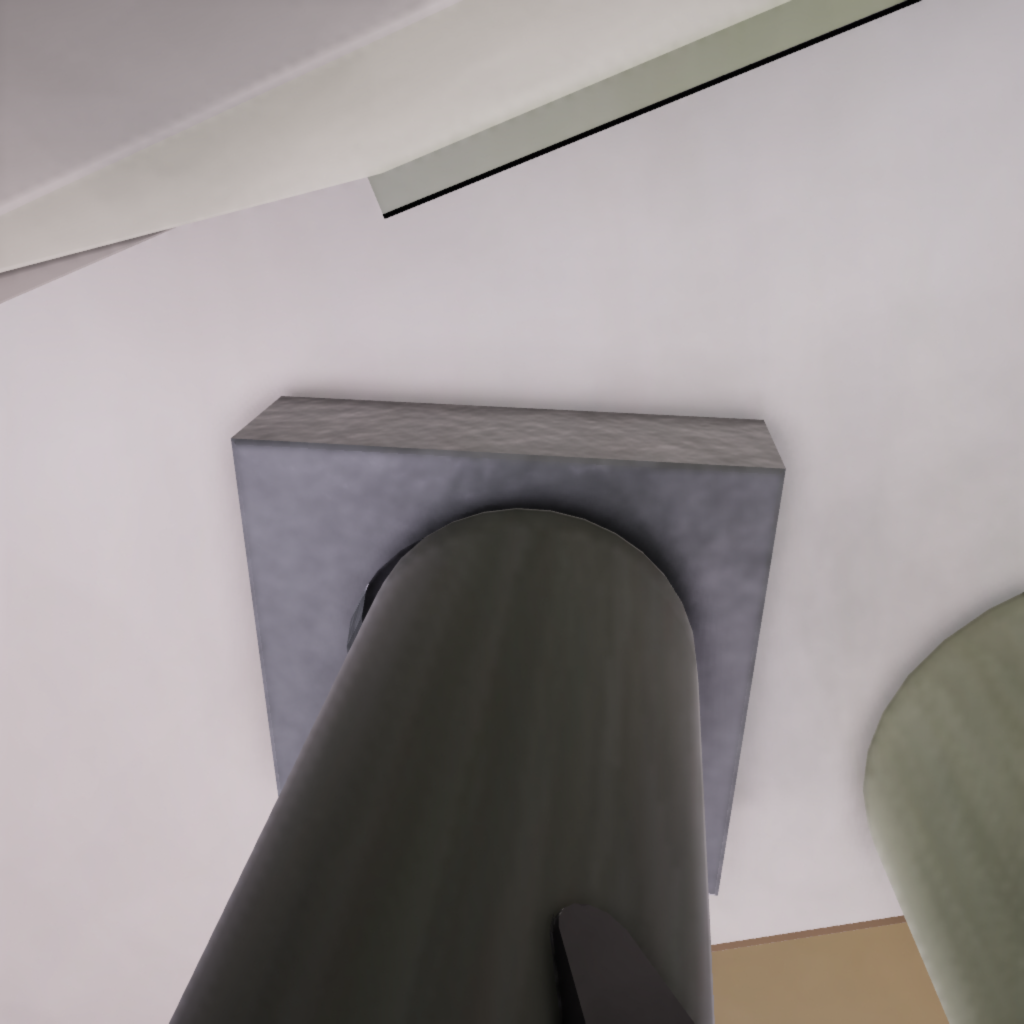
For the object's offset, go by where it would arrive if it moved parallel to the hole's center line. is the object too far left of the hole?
no
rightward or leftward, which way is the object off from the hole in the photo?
rightward
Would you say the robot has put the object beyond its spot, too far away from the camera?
No
